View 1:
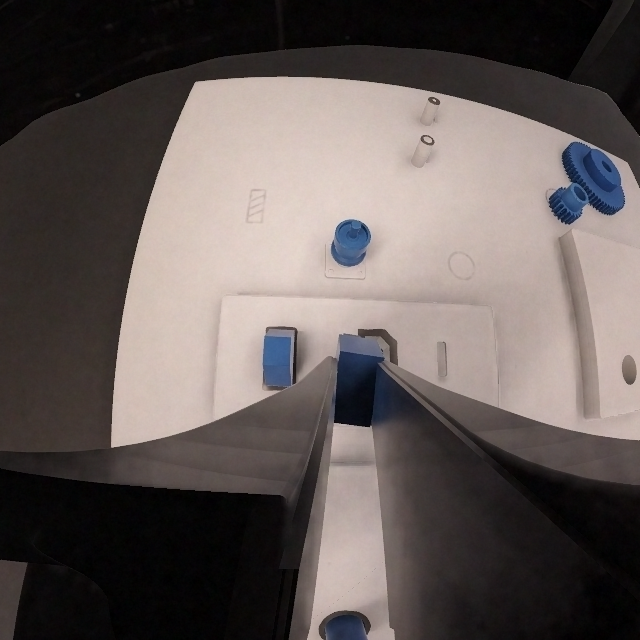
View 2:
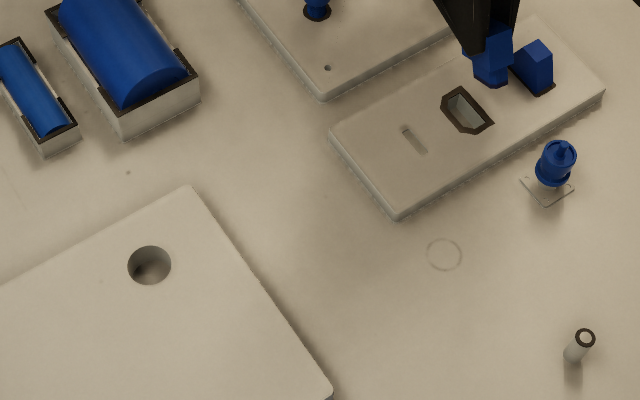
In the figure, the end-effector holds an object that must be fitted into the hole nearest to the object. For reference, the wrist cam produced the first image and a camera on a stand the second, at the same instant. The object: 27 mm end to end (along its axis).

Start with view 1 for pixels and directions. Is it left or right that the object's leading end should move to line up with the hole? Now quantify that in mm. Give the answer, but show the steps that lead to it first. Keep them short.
Leading end at (350, 358), hole at (377, 359)
Gap along the axis ≈ 12.6 mm
Pushed straight in, it lands at (346, 362)
Its miss has a component of 31.9 px left
Scale that way ≈ 2.58 px/mm
Offset = 31.9 / 2.58 = 12.4 mm
Answer: right, 12.4 mm

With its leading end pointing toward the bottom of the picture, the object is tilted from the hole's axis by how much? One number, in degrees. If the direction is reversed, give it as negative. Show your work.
Leading end at (350, 358)
20 mm back along its center line: (354, 381)
If it were straight, that would be at (360, 348)
The difference has a component of 32.4 px toward the bottom of the picture
At about 3.5 px/mm, that's 32.4 / 3.5 = 9.3 mm
Its tail end leans asin(9.3 / 20) = 28° that way, so its leading end points toward the top of the picture
Answer: -28

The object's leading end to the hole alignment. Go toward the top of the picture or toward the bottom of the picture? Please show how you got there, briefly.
Leading end at (350, 358), hole at (377, 359)
Gap along the axis ≈ 12.6 mm
Pushed straight in, it lands at (346, 362)
Its miss has a component of 3.4 px toward the bottom of the picture
Scale that way ≈ 2.59 px/mm
Offset = 3.4 / 2.59 = 1.3 mm
Answer: up
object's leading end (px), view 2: (489, 80)
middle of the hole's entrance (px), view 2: (464, 112)
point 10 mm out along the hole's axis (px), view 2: (468, 99)
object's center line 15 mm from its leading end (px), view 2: (487, 48)
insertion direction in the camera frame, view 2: [-0.04, 0.48, 0.88]
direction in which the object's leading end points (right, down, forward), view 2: [0.17, 0.80, 0.58]
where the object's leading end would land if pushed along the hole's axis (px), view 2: (484, 96)
